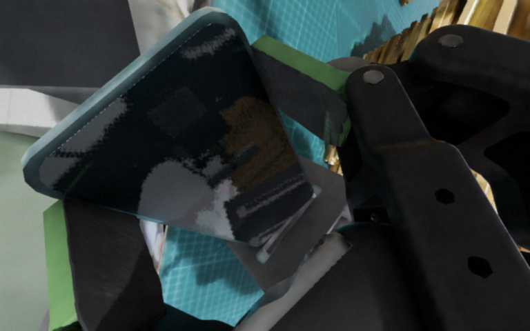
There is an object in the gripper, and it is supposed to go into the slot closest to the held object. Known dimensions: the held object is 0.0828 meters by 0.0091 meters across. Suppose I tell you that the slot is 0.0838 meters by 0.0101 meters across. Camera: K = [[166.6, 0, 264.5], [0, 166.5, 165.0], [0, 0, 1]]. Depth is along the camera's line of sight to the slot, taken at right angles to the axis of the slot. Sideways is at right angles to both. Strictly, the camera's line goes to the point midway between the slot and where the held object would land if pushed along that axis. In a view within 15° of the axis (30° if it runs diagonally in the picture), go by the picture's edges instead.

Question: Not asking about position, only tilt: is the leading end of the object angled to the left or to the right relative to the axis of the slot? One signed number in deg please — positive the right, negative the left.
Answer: +8
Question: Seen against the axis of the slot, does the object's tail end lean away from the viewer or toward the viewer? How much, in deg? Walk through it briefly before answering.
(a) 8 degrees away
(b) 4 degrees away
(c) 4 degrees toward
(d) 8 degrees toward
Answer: Leading end at (285, 217)
50 mm back along its center line: (268, 203)
If it were straight, that would be at (274, 196)
The difference has a component of 3.4 px toward the viewer
At about 1.05 px/mm, that's 3.4 / 1.05 = 3.2 mm
Its tail end leans asin(3.2 / 50) = 4° that way, so its leading end points away from the viewer
=> c
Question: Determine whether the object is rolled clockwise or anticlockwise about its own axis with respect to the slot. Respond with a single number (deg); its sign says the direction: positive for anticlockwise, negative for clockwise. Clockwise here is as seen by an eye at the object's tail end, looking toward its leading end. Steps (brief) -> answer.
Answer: Across its leading end, its midline runs from (261, 240) to (309, 195)
Matched to the slot, that would run from (265, 245) to (304, 191)
So it's rolled about 11° clockwise
=> -11
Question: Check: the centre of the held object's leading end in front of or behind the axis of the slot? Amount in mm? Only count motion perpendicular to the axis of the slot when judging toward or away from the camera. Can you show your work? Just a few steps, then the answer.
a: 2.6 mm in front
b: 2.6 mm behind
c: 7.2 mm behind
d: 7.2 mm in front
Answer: Leading end at (285, 217), slot at (290, 220)
Gap along the axis ≈ 6.6 mm
Pushed straight in, it lands at (286, 220)
Its miss has a component of 2.3 px away from the viewer
Scale that way ≈ 0.9 px/mm
Offset = 2.3 / 0.9 = 2.6 mm
=> b
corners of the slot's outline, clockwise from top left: (309, 190), (317, 194), (268, 256), (261, 248)
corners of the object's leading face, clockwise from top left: (259, 237), (306, 192), (312, 198), (263, 244)
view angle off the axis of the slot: 22 degrees
